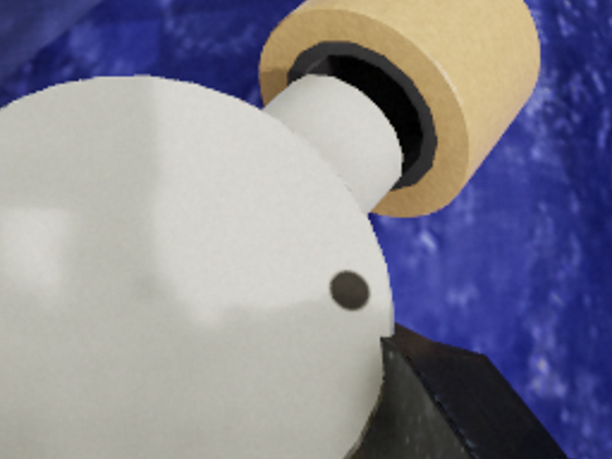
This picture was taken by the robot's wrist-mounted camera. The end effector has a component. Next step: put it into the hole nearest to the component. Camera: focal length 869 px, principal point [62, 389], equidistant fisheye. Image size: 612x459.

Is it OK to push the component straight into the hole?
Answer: No. Swing the component's tail end 7.1° to the near side, pivoting on its leading end. Shift the component 1.6 mm to the far side. Then push it straight in.
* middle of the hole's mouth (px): [359, 118]
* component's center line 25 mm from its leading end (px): [255, 220]
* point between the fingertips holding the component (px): [126, 300]
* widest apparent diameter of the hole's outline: 143 px
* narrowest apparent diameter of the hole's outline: 98 px
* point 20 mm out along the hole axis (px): [300, 178]
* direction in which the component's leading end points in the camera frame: [0.70, -0.68, 0.20]
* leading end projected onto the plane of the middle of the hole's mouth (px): [363, 113]
